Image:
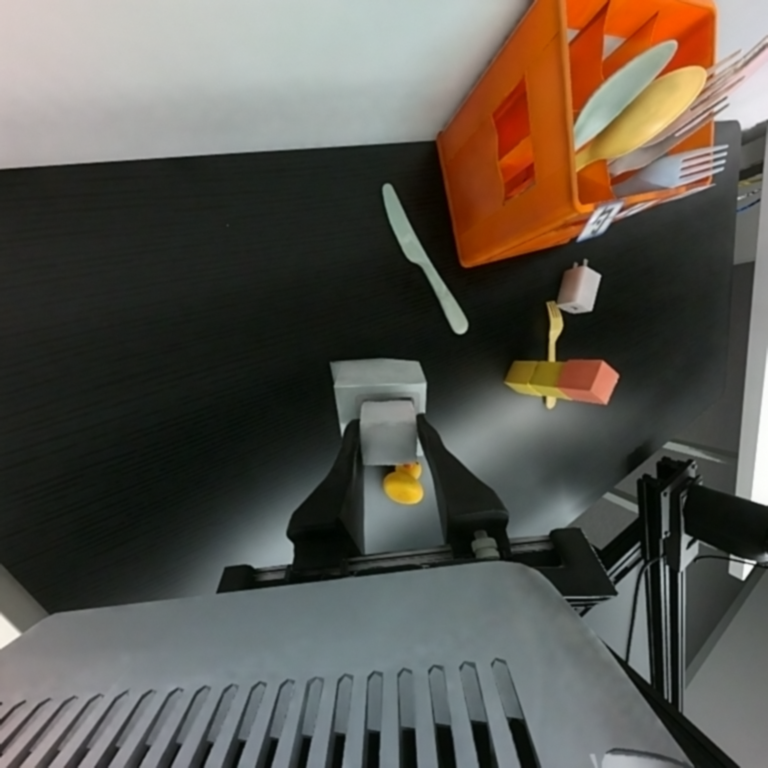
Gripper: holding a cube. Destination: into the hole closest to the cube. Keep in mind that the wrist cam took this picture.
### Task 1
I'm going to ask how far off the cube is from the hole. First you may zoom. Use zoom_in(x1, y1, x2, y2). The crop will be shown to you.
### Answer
zoom_in(330, 350, 450, 470)
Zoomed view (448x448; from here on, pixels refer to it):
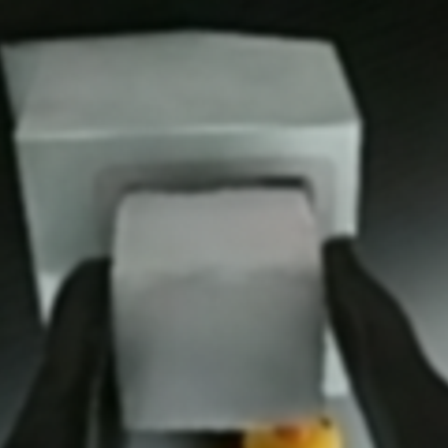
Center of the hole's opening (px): (216, 258)
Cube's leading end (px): (213, 266)
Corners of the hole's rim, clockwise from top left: (112, 182), (314, 173), (311, 328), (128, 336)
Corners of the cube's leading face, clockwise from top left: (118, 188), (305, 183), (303, 339), (128, 344)
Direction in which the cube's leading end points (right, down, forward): [-0.01, -0.35, 0.94]
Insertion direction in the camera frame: [-0.02, -0.47, 0.88]
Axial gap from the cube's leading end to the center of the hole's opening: 4.9 mm
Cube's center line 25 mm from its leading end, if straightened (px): (217, 360)
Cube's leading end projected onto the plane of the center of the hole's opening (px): (212, 251)

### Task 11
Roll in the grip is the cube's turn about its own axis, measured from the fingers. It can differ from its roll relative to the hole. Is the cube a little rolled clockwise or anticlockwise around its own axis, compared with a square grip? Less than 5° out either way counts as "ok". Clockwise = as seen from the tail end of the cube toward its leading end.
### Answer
Clockwise

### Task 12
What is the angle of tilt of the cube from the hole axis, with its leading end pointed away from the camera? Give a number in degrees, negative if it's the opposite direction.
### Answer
7.3
